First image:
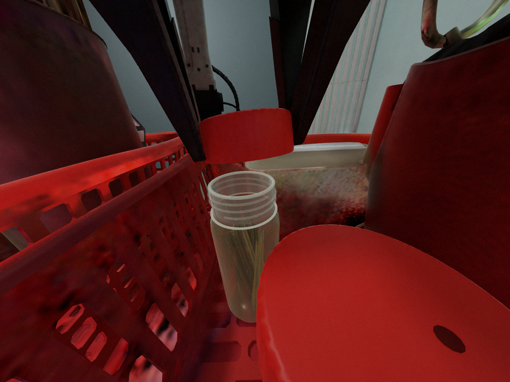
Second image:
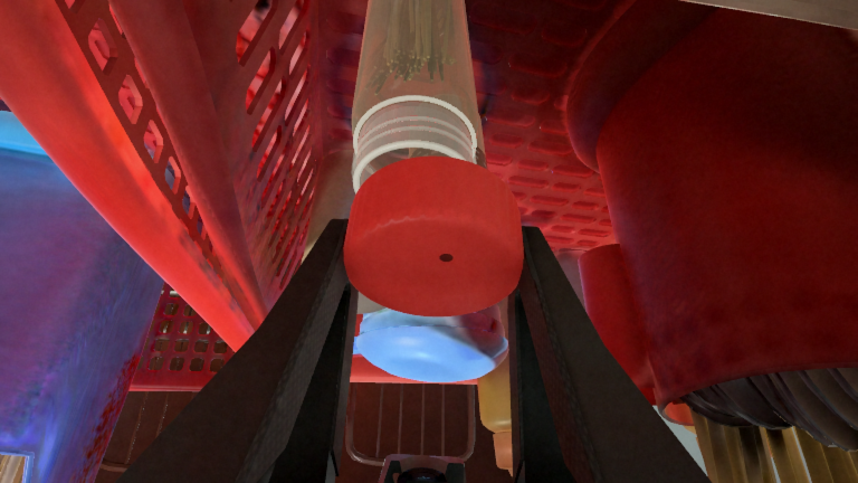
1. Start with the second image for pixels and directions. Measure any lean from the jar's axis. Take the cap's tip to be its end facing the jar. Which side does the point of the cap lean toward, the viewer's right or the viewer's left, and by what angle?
The viewer's right, 3°
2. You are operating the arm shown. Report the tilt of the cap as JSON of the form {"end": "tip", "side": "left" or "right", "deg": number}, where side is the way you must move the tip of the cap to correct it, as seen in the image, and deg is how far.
{"end": "tip", "side": "left", "deg": 3}
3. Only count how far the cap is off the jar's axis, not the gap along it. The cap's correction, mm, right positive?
-5.4 mm
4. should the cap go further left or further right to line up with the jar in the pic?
further left
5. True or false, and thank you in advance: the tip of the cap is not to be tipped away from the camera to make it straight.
True
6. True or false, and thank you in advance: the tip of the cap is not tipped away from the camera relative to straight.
False
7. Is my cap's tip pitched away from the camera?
Yes.
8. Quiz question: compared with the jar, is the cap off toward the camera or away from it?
Toward it
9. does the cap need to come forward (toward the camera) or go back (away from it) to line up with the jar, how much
back, 1.9 mm
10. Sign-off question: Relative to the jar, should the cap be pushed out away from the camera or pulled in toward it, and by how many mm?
Out away from the camera, 1.9 mm
